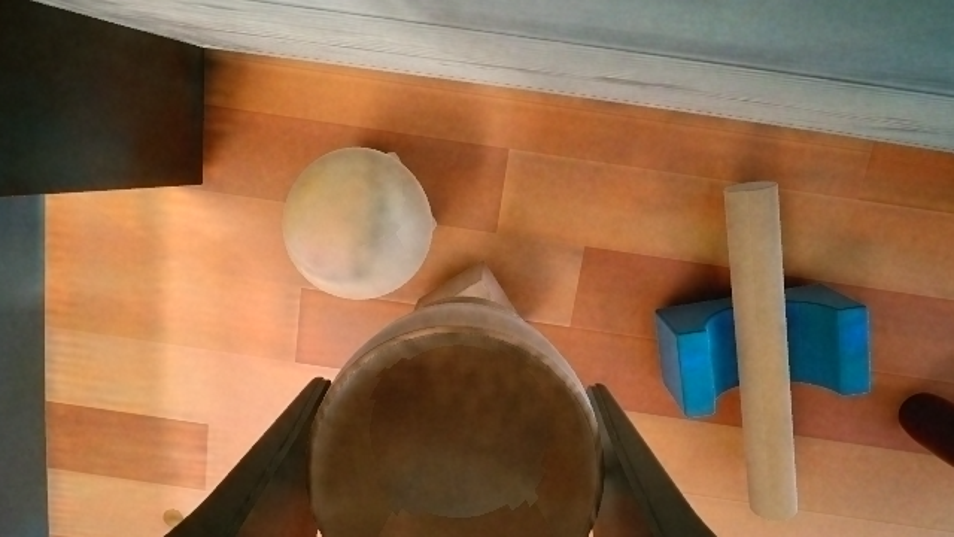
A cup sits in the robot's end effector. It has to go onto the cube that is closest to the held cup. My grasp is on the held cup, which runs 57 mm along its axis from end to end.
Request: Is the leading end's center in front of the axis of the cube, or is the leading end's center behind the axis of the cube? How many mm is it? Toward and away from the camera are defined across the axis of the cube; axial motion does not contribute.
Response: in front, 5 mm
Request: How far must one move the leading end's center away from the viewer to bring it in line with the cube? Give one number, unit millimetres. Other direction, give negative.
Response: 5
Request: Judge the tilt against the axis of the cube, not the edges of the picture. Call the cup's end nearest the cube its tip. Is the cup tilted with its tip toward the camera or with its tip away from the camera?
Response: It's tilted 8° with its tip away from the camera.
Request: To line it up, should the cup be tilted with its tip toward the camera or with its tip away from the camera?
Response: Tilt it 8° with its tip toward the camera.
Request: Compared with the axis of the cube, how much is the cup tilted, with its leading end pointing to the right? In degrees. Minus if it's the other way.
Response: 0
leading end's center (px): (463, 377)
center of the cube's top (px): (467, 340)
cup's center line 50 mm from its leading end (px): (456, 456)
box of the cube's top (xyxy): [405, 279, 529, 398]
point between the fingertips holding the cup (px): (455, 389)
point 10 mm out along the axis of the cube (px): (466, 351)
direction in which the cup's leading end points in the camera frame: [0.00, -0.09, 1.00]
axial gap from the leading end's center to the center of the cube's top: 42 mm
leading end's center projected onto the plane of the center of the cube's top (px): (470, 324)
